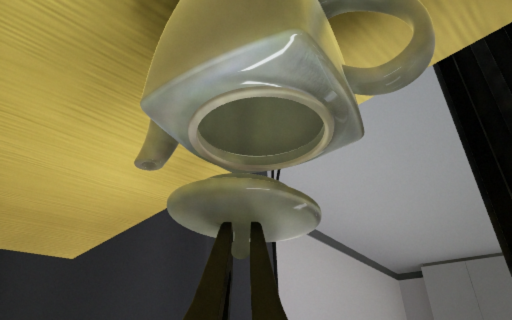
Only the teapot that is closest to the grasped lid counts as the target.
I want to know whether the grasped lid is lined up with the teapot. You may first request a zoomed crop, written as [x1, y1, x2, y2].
[90, 60, 340, 310]
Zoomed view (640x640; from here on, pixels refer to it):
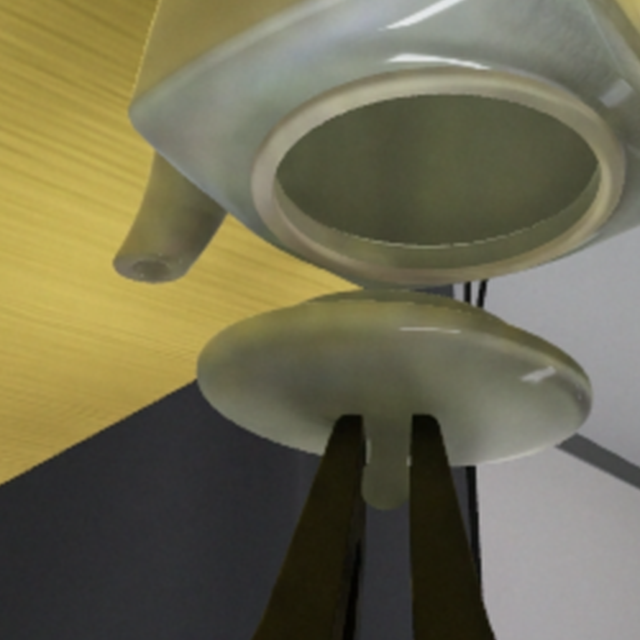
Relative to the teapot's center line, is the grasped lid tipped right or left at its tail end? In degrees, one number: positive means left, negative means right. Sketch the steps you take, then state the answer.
Leading end at x=398, y=348
20 mm back along its center line: x=387, y=479
If it were straight, that would be at x=400, y=480
The difference has a component of 13.3 px left
At about 7.18 px/mm, that's 13.3 / 7.18 = 1.9 mm
Its tail end leans asin(1.9 / 20) = 5° that way, so its leading end points right
So: +5
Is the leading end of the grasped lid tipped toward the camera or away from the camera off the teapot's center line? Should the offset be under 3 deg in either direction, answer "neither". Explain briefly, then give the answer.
Leading end at x=398, y=348
20 mm back along its center line: x=387, y=479
If it were straight, that would be at x=400, y=480
The difference has a component of 0.6 px toward the camera
At about 1.96 px/mm, that's 0.6 / 1.96 = 0.3 mm
Its tail end leans asin(0.3 / 20) = 1° that way, so its leading end points away from the camera
So: neither
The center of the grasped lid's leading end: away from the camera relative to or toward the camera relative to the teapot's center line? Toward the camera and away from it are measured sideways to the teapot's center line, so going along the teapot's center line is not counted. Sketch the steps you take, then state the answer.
Leading end at x=398, y=348, teapot at x=438, y=200
Gap along the axis ≈ 9.2 mm
Pushed straight on, it lands at x=398, y=293
Its miss has a component of 91.2 px away from the camera
Scale that way ≈ 3.47 px/mm
Offset = 91.2 / 3.47 = 26.3 mm
So: Away
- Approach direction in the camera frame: [-0.03, -0.87, 0.49]
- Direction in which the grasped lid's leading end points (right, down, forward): [0.07, -0.86, 0.50]
